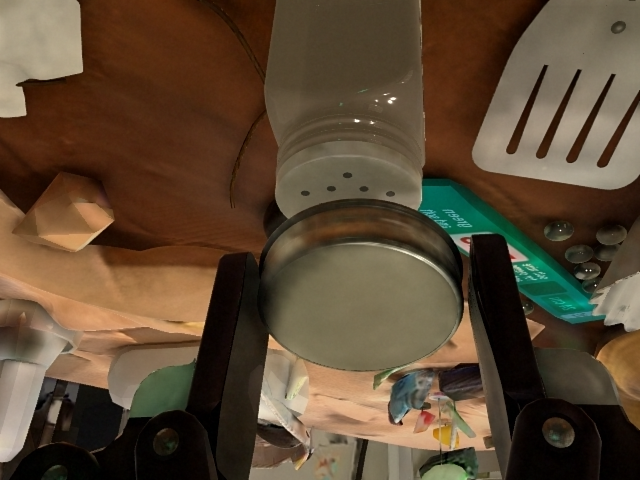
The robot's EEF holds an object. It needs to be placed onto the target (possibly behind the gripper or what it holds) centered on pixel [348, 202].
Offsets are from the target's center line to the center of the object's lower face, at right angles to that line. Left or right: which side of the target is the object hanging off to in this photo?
right

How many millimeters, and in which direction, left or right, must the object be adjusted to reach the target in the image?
3.2 mm, left

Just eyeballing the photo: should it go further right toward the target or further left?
It should go further left.

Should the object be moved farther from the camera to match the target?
Yes

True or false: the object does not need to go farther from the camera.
False

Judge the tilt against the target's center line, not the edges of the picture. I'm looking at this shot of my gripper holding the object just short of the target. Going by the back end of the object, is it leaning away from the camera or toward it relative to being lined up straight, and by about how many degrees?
Toward the camera, 17°

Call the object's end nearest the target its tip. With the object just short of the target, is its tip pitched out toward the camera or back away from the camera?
Back away from the camera
